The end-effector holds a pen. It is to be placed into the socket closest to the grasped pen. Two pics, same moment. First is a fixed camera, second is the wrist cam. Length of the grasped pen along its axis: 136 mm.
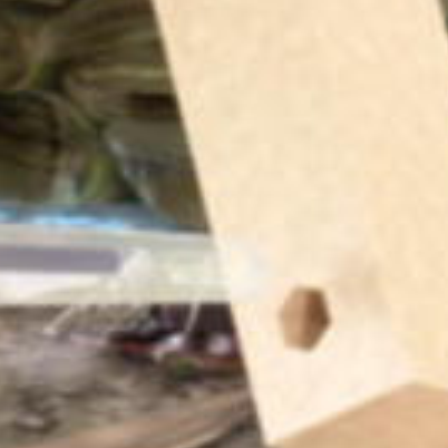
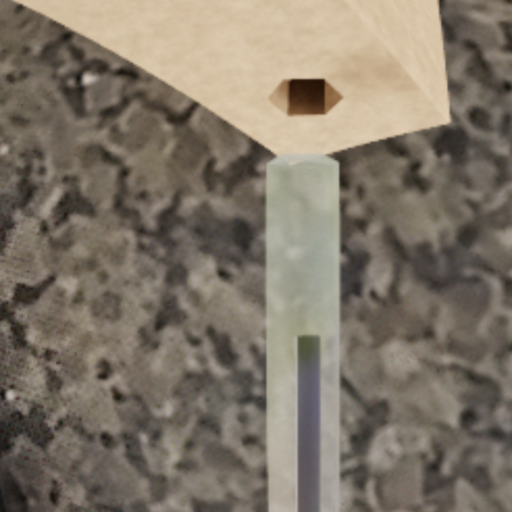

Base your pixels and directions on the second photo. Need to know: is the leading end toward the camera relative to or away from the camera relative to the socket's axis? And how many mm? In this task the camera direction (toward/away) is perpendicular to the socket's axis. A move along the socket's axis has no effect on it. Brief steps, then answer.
The second photo: leading end at (302, 161), socket at (305, 97)
The first photo: leading end at (244, 269), socket at (303, 318)
Let g be the gap along the axis, d the offset away from the second photo's camera, and s the offset to the right in the second photo
s ≈ -0.2 mm
In the second photo it looks 7.6 mm out along the axis: 0.8 g + 0.6 d = 7.6
In the first photo it looks -3.8 mm across the axis (down is positive): 1.0 d - 0.03 s = -3.8
Solving: g = 12.4 mm, d = -3.8 mm
Answer: Toward, 3.8 mm

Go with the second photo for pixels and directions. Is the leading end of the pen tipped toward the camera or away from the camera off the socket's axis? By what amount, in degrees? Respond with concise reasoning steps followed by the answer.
If it were straight, the pen would be seen about 59° from end-on
It's seen about 70° from end-on
Its rear end leans 70 - 59 = 11° away from the camera, so its leading end points toward the camera
Answer: Toward, 11°

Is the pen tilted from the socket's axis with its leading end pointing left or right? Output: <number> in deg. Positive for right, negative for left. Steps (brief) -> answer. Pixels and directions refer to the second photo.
Leading end at (302, 161)
30 mm back along its center line: (303, 419)
If it were straight, that would be at (302, 415)
The difference has a component of 1.1 px right
At about 9.44 px/mm, that's 1.1 / 9.44 = 0.1 mm
Its rear end leans asin(0.1 / 30) = 0° that way
Answer: 0
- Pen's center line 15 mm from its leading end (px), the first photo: (149, 267)
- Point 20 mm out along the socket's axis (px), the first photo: (195, 288)
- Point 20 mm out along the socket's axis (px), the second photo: (304, 233)
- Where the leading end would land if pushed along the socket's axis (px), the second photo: (303, 80)
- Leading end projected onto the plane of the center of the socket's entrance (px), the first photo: (307, 289)
